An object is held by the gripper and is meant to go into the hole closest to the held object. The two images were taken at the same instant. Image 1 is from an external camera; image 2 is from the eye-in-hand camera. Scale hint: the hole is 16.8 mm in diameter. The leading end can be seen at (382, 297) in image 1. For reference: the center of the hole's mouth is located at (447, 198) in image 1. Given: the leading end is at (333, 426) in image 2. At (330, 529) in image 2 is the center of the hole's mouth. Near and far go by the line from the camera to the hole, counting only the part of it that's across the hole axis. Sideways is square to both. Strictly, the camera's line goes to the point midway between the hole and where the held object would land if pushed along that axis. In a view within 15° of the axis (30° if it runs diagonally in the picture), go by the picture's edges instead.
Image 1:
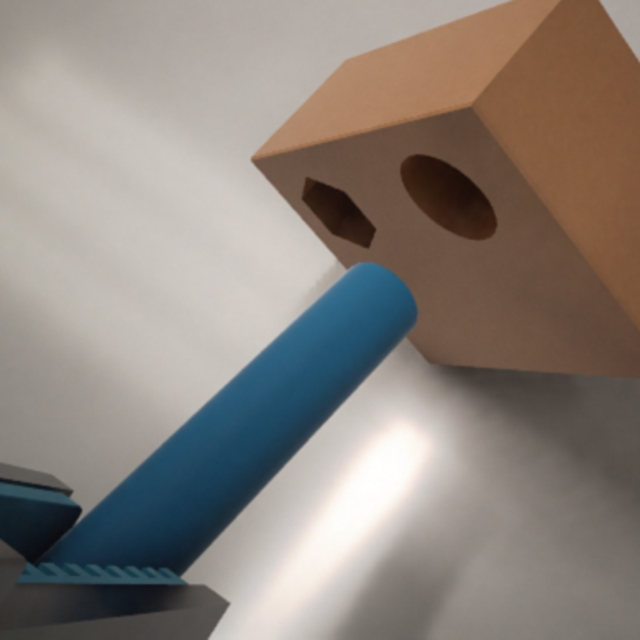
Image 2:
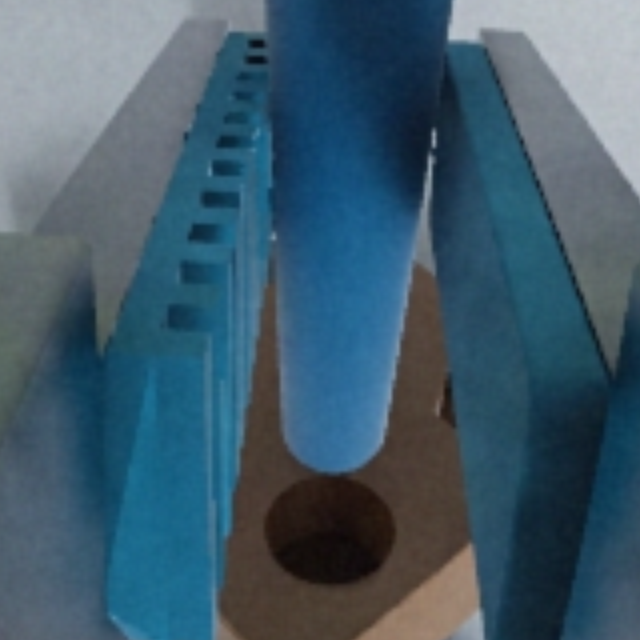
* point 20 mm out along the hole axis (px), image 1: (365, 298)
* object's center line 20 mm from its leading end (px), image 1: (294, 386)
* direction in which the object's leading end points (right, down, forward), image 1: [0.52, -0.54, 0.66]
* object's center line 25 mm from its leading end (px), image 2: (339, 333)
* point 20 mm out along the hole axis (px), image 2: (336, 438)
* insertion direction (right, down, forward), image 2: [-0.04, 0.78, 0.62]
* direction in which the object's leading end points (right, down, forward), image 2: [-0.02, 0.59, 0.81]
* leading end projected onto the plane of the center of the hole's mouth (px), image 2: (328, 502)
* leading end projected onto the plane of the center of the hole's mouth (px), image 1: (449, 215)

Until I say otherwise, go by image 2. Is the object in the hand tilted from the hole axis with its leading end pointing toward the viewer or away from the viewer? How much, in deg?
15.2° away

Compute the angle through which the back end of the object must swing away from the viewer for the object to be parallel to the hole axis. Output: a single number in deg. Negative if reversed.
+15.2

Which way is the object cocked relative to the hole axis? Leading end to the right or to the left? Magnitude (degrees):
0.1° right

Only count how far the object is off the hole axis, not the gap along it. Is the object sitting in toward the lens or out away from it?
out

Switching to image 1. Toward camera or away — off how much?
4 mm away from the camera.

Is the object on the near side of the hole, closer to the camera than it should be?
No

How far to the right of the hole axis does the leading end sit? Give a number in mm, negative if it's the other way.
+2
